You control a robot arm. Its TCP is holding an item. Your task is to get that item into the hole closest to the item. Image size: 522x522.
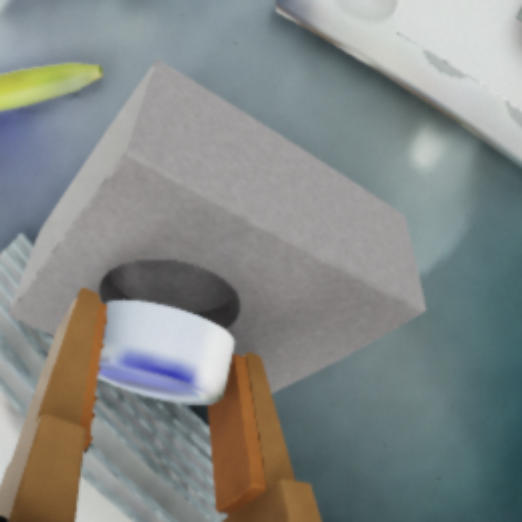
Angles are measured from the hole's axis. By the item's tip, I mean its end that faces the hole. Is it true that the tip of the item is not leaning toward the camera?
No
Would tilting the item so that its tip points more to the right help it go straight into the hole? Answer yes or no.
no
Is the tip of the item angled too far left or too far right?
Too far right
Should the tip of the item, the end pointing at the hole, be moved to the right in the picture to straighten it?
No
